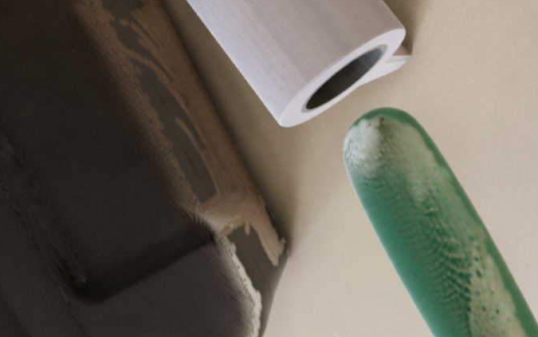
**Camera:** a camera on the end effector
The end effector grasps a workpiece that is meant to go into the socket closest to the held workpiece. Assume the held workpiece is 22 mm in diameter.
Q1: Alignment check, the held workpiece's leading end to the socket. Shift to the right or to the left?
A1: Right
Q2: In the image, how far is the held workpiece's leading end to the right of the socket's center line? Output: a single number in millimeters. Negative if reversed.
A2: -1
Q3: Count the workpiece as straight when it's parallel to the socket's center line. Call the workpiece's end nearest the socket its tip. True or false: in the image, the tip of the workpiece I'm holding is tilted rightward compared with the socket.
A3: True
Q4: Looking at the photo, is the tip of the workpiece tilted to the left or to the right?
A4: To the right.
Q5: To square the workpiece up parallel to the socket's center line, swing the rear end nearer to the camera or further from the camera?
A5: Further
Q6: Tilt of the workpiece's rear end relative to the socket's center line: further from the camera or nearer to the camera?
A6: Nearer
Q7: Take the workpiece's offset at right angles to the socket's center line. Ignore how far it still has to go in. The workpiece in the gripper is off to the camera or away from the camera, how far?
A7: To the camera, 15 mm.
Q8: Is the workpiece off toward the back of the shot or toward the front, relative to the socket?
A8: Toward the front
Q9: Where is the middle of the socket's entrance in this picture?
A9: [344, 79]
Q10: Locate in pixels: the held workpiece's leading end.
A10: [365, 114]
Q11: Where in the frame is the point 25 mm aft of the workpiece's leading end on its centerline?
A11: [419, 208]
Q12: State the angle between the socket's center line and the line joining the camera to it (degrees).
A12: 78
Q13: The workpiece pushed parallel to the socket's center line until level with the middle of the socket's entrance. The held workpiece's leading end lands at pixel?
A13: [332, 72]
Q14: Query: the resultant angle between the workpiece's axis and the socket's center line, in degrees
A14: 11
